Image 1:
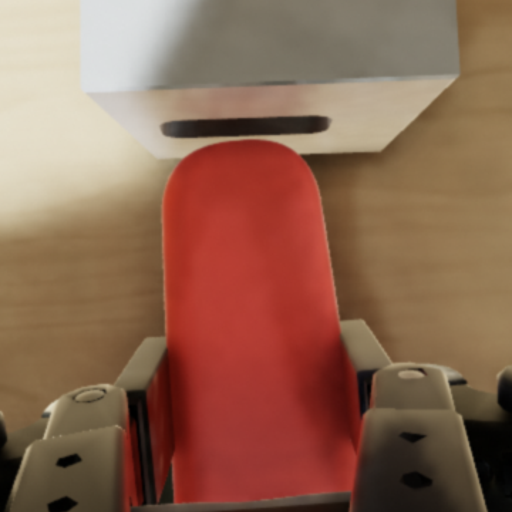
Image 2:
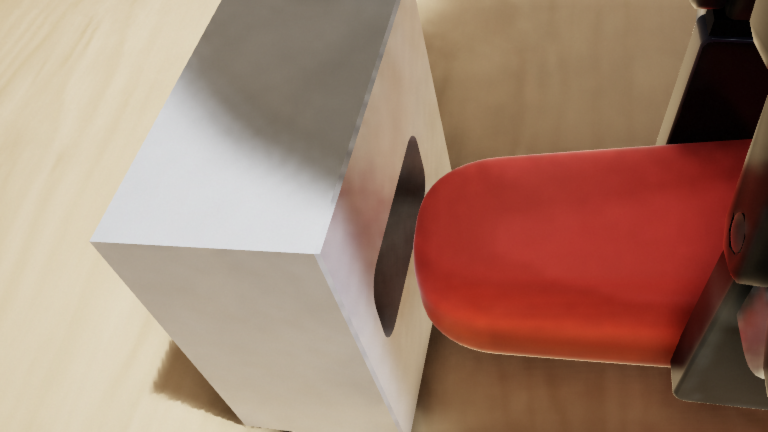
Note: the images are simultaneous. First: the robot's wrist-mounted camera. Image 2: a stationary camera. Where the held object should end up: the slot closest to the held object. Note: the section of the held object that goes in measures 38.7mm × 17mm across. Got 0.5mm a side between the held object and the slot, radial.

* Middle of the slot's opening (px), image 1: [244, 127]
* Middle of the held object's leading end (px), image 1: [235, 144]
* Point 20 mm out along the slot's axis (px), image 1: [246, 213]
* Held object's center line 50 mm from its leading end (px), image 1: [255, 358]
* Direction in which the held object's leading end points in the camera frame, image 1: [-0.10, -0.99, 0.08]
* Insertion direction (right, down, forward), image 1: [-0.03, -1.00, 0.08]
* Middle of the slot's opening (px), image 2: [401, 232]
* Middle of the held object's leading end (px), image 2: [419, 250]
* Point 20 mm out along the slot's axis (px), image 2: [506, 236]
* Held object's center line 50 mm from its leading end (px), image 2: [701, 248]
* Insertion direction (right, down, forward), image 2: [-0.96, -0.04, 0.29]
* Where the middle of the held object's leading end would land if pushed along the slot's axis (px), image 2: [401, 249]
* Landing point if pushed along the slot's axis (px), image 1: [235, 130]
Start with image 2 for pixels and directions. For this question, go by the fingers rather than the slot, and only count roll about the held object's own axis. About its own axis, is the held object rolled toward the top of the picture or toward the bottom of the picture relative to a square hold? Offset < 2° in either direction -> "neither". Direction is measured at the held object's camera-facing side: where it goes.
neither
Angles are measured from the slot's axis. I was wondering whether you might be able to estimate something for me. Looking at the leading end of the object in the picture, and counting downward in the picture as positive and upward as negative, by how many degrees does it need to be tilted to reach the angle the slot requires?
-3°
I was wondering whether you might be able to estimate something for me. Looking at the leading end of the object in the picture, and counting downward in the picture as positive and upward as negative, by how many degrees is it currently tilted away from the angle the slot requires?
+3°
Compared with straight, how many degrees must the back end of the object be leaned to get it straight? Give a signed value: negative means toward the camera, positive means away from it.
-2°
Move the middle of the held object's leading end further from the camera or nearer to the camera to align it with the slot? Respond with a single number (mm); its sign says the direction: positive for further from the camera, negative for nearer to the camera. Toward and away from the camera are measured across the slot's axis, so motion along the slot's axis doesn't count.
-0.5
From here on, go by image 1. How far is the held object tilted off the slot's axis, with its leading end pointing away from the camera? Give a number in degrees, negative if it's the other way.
0
